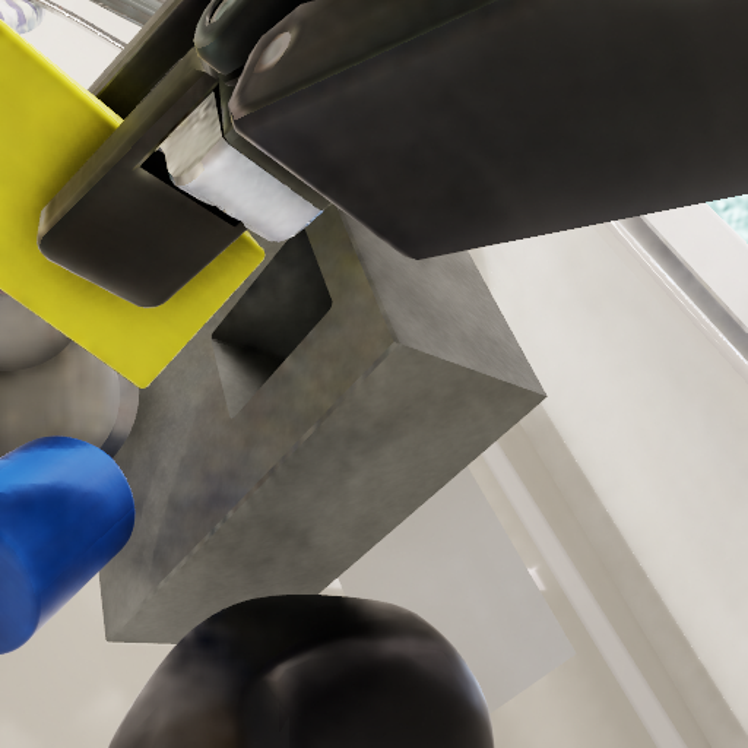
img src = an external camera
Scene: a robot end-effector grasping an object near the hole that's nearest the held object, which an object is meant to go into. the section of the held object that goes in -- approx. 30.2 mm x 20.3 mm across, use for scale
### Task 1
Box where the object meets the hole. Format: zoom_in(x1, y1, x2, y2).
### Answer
zoom_in(0, 10, 460, 470)
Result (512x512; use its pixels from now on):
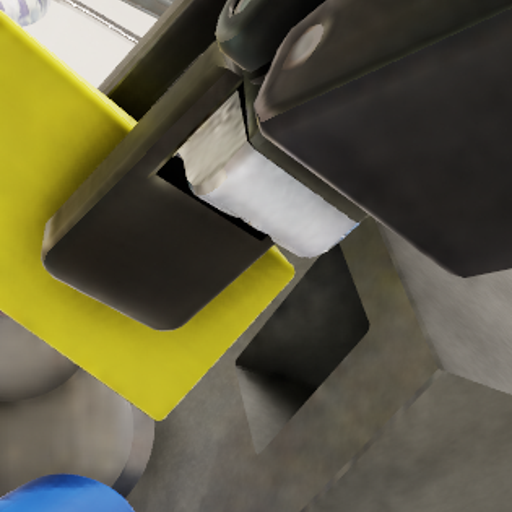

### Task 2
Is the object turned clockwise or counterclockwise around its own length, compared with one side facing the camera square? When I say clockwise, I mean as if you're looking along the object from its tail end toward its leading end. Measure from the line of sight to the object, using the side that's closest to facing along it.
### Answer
Clockwise

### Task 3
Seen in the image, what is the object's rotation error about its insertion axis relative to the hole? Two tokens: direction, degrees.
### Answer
anticlockwise 16

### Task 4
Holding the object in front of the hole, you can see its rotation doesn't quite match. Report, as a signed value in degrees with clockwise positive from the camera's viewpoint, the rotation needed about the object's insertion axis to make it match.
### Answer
+16 degrees

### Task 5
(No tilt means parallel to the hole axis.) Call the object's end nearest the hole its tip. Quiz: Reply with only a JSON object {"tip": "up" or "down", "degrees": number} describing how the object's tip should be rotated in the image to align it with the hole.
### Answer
{"tip": "up", "degrees": 13}

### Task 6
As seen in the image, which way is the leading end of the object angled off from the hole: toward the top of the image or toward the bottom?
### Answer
bottom

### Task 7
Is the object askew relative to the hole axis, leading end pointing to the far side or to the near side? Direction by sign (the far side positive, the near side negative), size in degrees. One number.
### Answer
+9

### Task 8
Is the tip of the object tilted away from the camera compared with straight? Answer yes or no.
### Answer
yes

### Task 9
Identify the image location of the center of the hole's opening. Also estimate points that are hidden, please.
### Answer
[296, 346]

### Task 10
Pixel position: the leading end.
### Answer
[206, 315]

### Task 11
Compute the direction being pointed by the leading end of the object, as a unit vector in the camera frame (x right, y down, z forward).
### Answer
[0.54, 0.40, 0.74]

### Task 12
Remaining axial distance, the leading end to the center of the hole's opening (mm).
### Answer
16.3 mm

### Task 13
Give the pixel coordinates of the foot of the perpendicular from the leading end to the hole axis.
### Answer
[207, 317]

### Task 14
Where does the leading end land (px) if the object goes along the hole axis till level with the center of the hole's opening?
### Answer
[294, 345]

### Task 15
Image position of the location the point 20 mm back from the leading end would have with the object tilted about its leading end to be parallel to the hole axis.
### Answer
[77, 272]
